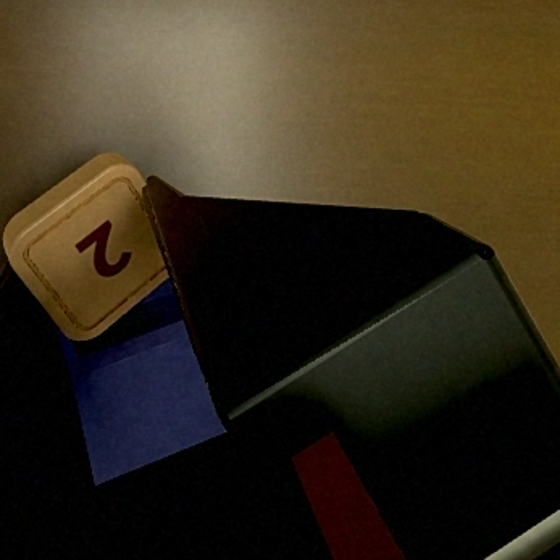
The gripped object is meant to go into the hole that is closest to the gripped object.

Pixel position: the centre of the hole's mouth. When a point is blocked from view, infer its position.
[133, 322]
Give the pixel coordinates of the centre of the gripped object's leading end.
[131, 294]
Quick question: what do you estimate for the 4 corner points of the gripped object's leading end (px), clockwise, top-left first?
[75, 324], [170, 246], [186, 263], [86, 347]
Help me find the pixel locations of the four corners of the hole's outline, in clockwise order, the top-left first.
[67, 331], [190, 286], [200, 312], [70, 361]
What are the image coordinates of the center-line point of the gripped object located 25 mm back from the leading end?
[68, 204]
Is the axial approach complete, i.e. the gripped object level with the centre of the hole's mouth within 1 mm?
No
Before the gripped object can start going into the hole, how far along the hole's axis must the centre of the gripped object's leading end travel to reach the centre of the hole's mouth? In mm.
13.9 mm
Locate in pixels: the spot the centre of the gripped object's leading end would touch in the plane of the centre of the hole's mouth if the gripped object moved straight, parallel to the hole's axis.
[148, 347]
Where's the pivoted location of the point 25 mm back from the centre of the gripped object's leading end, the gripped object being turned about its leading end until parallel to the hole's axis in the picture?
[97, 188]
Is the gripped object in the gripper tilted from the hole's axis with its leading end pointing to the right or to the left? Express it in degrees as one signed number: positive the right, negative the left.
14
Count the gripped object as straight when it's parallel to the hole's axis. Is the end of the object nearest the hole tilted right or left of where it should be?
right
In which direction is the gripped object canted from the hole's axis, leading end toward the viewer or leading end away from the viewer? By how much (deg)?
Away, 1 degree
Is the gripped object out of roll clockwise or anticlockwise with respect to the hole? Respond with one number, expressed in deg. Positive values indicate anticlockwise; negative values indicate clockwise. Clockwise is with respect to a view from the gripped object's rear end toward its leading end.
13
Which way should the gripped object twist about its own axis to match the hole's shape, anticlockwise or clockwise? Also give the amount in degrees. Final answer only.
Clockwise, 13 degrees
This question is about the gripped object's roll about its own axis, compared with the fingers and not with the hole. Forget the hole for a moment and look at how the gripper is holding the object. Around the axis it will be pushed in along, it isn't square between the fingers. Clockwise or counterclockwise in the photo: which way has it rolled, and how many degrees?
counterclockwise, 13 degrees
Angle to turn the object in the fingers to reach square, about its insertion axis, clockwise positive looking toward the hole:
+13°
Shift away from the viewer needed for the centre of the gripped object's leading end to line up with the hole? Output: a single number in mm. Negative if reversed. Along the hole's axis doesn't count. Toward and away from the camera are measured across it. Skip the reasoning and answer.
8.4
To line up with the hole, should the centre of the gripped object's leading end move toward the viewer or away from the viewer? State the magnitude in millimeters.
Away, 8.4 mm
